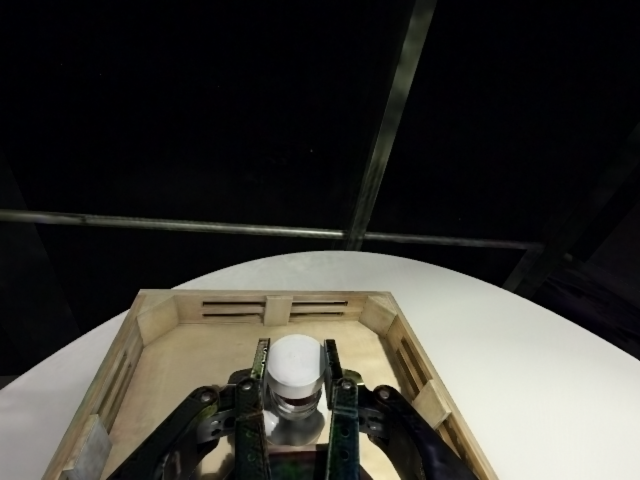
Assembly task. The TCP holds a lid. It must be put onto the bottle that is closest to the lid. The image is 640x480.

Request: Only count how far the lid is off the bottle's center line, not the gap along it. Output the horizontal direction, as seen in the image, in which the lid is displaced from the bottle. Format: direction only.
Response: left
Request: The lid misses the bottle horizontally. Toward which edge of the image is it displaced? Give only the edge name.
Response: left
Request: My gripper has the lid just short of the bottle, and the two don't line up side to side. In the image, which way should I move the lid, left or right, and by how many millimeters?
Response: Right, 2.9 mm
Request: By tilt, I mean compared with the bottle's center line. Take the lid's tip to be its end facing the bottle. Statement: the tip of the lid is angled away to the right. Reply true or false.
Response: true
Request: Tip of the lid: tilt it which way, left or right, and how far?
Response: 7.6° to the left
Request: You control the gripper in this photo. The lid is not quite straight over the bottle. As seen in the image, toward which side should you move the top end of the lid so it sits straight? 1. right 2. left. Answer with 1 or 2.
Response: 1
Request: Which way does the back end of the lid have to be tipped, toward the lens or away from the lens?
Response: Toward the lens
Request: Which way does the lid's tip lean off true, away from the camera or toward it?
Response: Toward
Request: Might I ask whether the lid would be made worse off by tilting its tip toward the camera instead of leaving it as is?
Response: Yes
